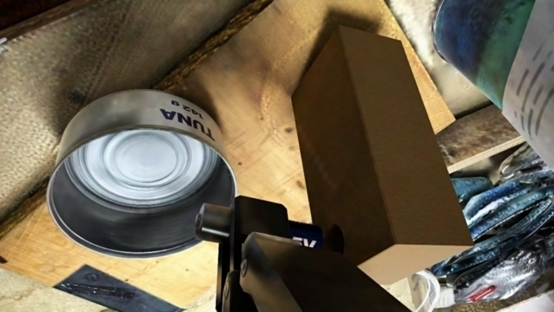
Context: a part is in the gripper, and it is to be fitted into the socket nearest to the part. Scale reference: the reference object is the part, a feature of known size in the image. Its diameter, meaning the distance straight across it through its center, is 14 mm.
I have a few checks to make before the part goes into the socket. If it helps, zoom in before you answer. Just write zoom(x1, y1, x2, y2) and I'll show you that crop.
zoom(180, 112, 380, 312)
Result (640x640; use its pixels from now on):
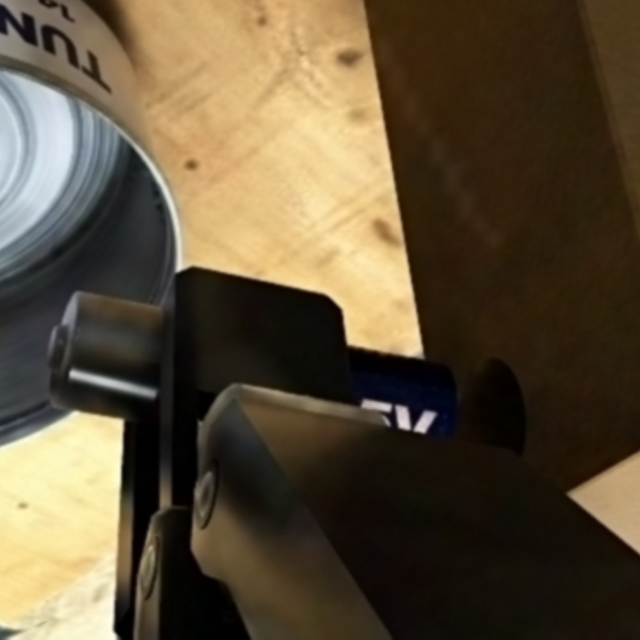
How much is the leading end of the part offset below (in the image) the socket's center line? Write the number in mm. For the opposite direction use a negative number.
-0.5
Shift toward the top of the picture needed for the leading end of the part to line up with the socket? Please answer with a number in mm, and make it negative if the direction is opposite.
-0.5
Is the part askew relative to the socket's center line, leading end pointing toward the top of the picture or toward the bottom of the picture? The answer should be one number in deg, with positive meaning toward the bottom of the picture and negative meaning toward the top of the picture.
+8
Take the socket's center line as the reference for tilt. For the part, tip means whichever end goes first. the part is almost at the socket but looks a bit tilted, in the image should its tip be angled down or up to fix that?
its tip should be angled up.
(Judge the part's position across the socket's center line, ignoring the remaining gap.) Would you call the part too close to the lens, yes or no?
No
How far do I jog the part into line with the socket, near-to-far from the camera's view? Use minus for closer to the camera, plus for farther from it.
-5.3 mm
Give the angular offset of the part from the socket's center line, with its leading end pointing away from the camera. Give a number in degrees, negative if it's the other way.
-6
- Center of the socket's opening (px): [490, 422]
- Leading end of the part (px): [436, 417]
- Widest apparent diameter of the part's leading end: 110 px
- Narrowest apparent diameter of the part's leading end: 43 px
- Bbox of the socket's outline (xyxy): [458, 357, 525, 489]
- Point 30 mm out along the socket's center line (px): [271, 418]
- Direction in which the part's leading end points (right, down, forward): [0.94, 0.22, 0.27]
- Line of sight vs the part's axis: 67 degrees
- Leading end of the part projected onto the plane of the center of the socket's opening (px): [469, 418]
